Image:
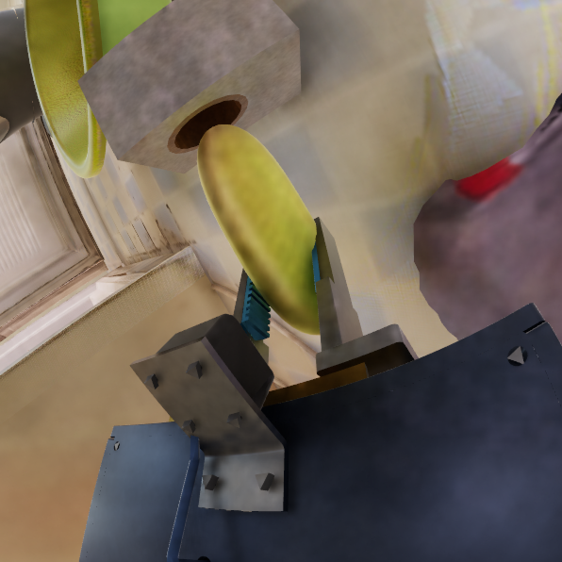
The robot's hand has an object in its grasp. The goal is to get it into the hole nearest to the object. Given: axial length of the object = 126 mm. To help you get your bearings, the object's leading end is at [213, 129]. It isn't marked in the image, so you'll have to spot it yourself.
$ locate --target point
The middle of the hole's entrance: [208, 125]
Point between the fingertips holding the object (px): [289, 248]
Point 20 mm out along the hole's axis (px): [227, 153]
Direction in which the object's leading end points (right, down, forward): [-0.49, -0.87, 0.06]
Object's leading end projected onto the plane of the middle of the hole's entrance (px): [210, 125]
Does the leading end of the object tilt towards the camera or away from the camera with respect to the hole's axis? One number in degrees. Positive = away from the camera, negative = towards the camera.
4.9
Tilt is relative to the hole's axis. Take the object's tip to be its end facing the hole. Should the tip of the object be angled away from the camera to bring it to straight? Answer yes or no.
no
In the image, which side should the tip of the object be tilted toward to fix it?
Left
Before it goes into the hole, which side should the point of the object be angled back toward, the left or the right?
It should be angled back toward the left.
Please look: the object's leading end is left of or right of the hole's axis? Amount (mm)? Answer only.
1.0 mm right
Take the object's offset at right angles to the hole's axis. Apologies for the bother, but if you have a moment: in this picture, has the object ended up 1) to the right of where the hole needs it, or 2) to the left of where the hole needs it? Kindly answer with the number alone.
1
